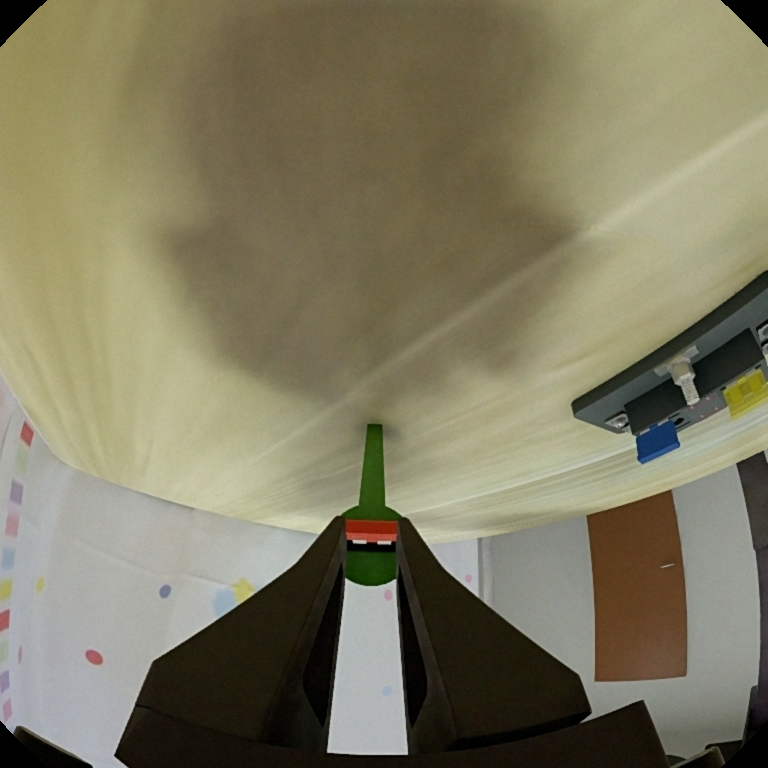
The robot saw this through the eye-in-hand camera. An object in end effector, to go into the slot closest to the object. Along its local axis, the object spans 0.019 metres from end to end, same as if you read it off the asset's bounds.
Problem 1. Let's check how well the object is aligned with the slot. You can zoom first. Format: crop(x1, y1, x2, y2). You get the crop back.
crop(330, 490, 430, 590)
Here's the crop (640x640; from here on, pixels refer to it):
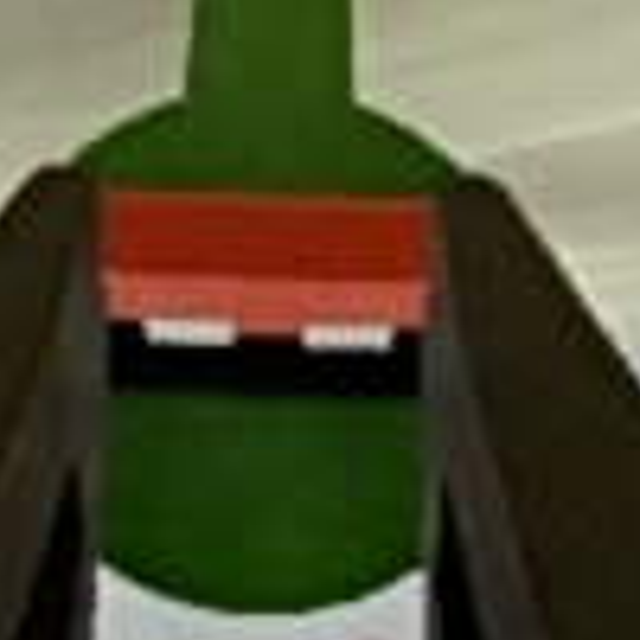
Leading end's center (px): x=268, y=340
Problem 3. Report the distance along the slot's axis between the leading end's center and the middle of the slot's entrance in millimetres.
Unclear when looking along the axis: about 2 to 17 mm. A side view would help.
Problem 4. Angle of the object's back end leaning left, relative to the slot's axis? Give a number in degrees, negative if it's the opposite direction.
0.6
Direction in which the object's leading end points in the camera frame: [-0.02, 0.66, 0.75]
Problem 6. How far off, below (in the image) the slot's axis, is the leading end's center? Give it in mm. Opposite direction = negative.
0.2
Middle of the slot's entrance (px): x=261, y=347
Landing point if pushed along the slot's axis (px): x=268, y=351
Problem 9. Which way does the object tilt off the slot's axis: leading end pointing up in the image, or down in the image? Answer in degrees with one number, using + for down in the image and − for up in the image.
9.8
